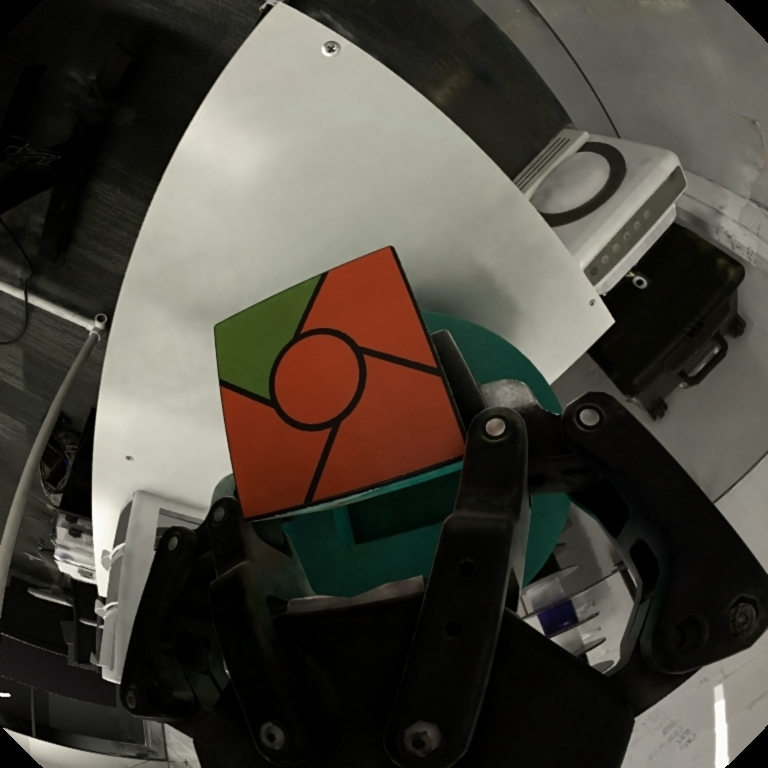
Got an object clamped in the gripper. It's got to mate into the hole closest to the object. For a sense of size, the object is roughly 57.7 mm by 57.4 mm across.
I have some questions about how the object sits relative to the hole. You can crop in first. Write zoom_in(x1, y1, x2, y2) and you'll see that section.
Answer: zoom_in(150, 120, 570, 540)
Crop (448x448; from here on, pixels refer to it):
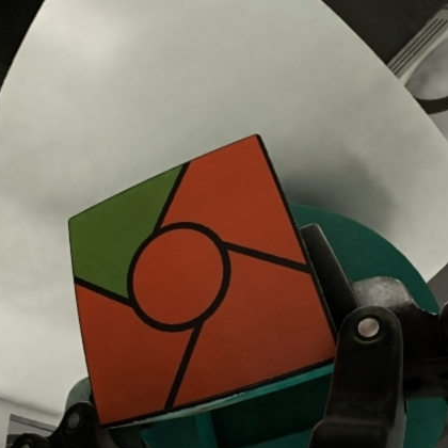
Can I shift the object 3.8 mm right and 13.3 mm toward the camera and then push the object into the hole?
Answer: No. Swing the object's rear end 10° right and 9° away from the camera, pivoting on its leading end. Then make that move, and guide it straight in.
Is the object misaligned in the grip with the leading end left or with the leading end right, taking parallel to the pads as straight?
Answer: Left
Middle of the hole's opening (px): [265, 355]
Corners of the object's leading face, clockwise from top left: [156, 274], [290, 222], [343, 368], [190, 415]
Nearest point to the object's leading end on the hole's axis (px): [262, 347]
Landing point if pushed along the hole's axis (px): [245, 328]
